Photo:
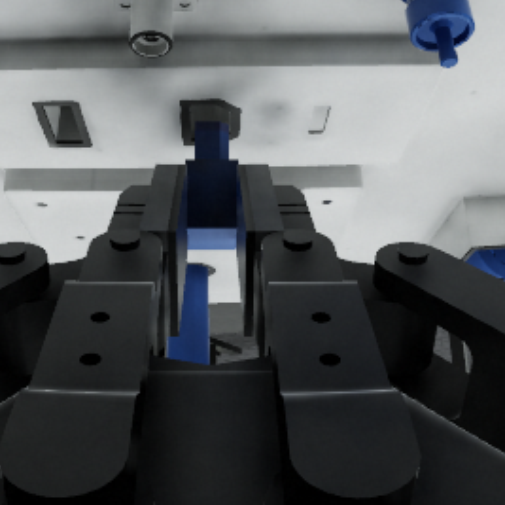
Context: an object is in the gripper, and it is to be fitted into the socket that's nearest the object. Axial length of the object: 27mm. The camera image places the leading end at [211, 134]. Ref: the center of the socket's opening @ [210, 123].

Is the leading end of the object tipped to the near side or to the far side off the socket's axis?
near side

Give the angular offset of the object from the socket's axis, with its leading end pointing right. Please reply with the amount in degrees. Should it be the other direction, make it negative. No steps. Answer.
1

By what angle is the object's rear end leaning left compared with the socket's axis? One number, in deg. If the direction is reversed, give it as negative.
1

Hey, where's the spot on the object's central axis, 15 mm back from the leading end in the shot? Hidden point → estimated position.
[211, 192]

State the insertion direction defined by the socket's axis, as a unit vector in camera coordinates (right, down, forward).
[-0.02, -0.85, 0.53]

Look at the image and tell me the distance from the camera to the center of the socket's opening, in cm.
18.1 cm

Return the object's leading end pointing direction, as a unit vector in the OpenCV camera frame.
[0.00, -0.90, 0.43]

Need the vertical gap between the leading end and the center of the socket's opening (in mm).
4

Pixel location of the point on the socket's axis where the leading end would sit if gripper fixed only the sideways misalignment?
[210, 137]

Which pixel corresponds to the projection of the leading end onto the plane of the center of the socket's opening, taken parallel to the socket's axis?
[211, 120]
